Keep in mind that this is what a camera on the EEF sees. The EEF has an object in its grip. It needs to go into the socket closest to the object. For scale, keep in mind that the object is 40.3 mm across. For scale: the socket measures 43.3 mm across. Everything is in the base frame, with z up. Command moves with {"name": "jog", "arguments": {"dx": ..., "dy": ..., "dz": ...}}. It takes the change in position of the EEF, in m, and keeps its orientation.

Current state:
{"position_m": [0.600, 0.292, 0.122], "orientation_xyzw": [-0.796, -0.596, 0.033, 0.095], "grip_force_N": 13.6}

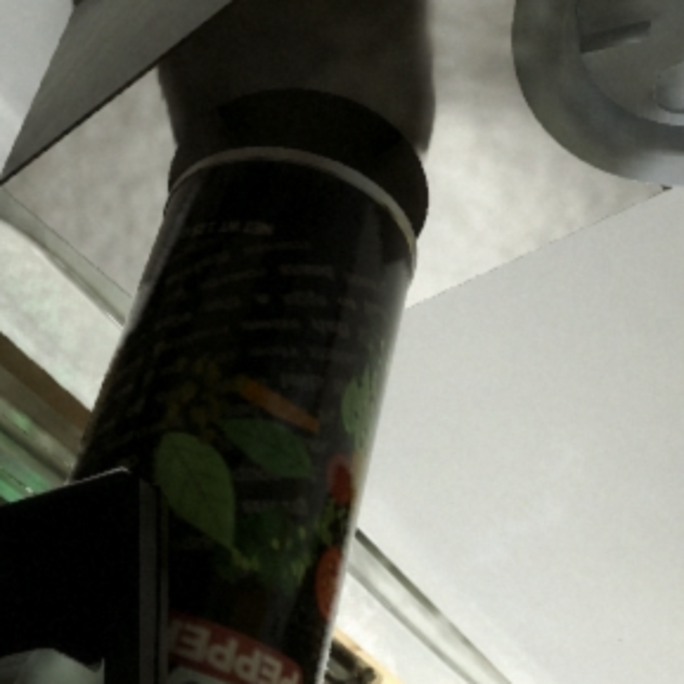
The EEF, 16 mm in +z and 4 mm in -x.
{"name": "jog", "arguments": {"dx": -0.004, "dy": 0.000, "dz": 0.016}}

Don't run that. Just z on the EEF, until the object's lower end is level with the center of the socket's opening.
{"name": "jog", "arguments": {"dx": 0.000, "dy": 0.000, "dz": -0.012}}
